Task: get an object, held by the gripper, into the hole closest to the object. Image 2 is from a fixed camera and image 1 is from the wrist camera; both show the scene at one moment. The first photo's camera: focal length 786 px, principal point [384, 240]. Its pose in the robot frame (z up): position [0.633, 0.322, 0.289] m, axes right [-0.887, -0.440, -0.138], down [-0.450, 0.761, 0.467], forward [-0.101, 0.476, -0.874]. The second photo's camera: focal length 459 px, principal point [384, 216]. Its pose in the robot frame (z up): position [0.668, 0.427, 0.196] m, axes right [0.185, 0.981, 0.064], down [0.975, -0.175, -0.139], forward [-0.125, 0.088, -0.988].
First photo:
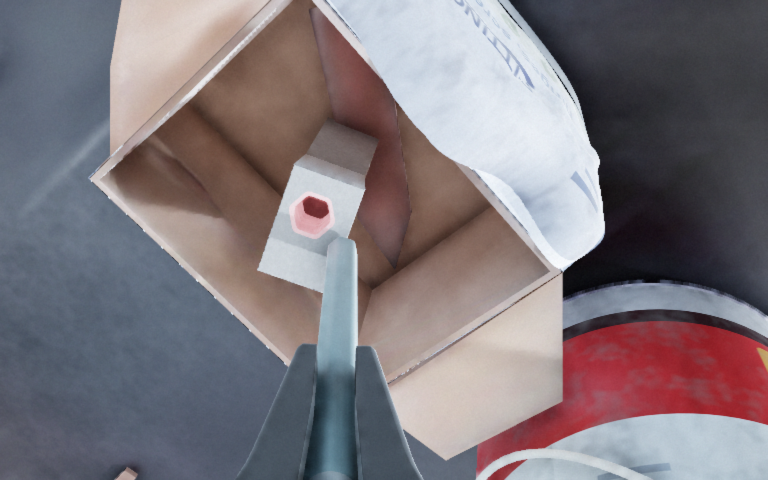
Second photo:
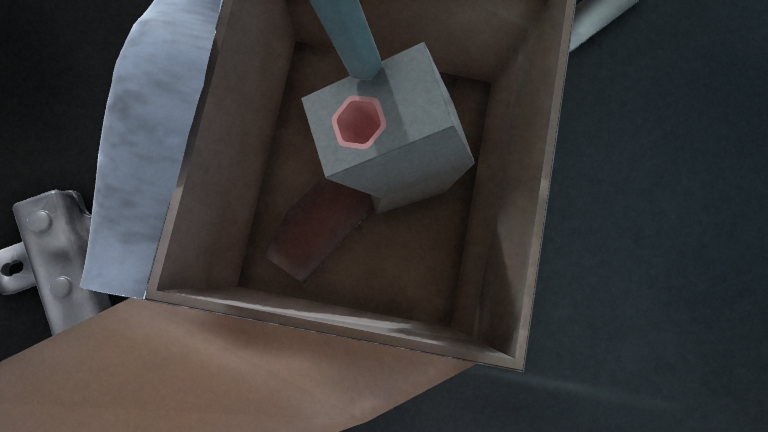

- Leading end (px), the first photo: [342, 250]
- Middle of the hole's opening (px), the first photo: [311, 215]
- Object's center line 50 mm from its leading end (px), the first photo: [339, 320]
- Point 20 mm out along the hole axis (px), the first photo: [307, 225]
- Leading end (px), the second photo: [364, 64]
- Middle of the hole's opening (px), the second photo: [358, 122]
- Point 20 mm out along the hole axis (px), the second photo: [323, 95]
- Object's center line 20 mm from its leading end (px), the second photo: [341, 14]
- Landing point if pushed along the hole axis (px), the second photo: [367, 67]
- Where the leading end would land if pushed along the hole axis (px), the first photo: [342, 248]
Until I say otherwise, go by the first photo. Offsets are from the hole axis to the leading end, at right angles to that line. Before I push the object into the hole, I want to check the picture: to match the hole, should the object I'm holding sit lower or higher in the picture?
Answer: higher
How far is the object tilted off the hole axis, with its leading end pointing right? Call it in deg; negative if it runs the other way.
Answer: 0
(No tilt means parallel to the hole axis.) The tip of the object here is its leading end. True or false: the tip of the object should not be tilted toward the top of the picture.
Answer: True
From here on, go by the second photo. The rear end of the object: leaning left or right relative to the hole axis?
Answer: Right
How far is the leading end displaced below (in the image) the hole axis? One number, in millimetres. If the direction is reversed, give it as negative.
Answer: -13.0
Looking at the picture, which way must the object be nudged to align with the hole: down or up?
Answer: Down
